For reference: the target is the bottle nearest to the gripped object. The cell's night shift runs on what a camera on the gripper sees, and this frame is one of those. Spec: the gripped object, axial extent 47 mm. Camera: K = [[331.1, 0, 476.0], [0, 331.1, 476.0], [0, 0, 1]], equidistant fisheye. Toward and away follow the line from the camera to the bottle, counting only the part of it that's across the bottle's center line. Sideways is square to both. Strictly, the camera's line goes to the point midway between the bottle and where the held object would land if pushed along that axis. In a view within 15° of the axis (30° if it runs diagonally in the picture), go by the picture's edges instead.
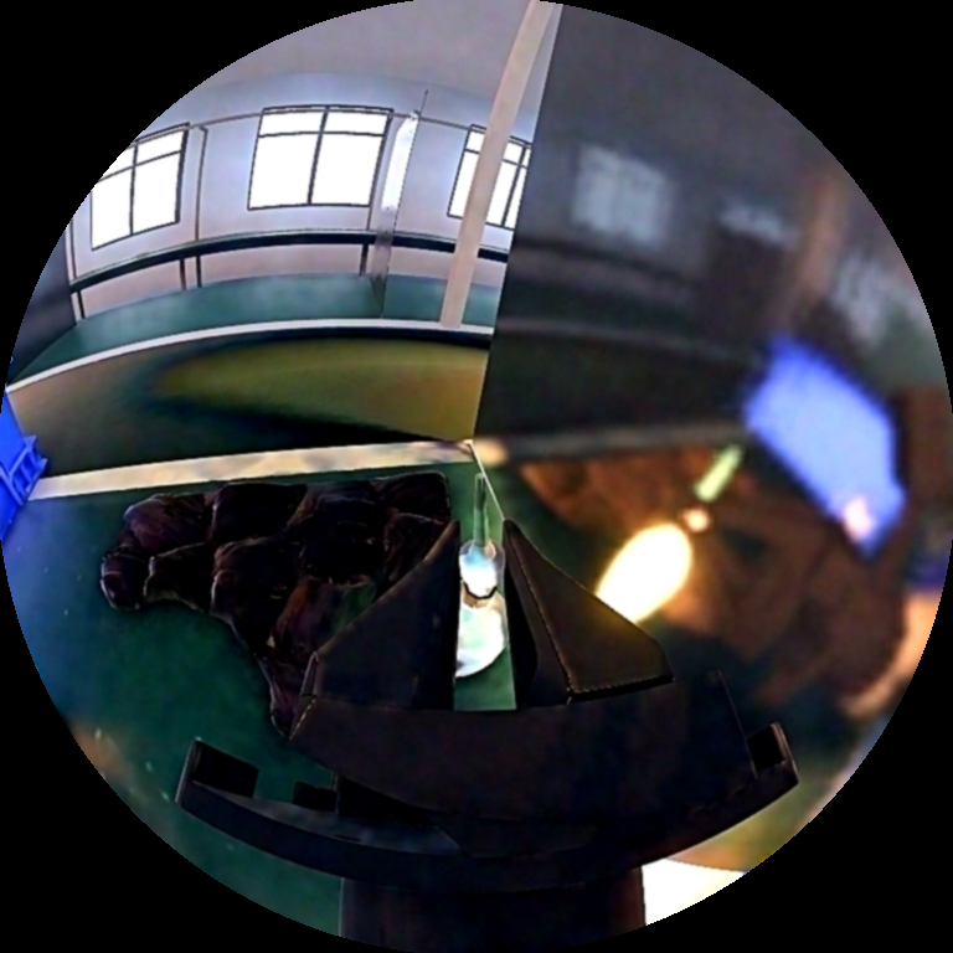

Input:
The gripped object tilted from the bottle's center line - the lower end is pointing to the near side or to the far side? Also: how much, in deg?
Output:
Far side, 6°
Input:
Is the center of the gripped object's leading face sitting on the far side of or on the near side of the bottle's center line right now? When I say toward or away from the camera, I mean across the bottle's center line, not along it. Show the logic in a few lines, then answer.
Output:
Lower end at (482, 570), bottle at (480, 585)
Gap along the axis ≈ 2.3 mm
Pushed straight on, it lands at (480, 573)
Its miss has a component of 10.7 px to the far side
Scale that way ≈ 2.32 px/mm
Offset = 10.7 / 2.32 = 4.6 mm
Answer: Far side
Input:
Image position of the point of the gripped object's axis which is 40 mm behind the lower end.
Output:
(480, 494)
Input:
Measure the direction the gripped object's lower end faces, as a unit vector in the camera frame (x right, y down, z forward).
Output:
[0.03, 0.72, 0.69]
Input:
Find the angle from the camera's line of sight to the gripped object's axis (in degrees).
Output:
30°
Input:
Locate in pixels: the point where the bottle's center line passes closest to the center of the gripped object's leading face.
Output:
(481, 581)
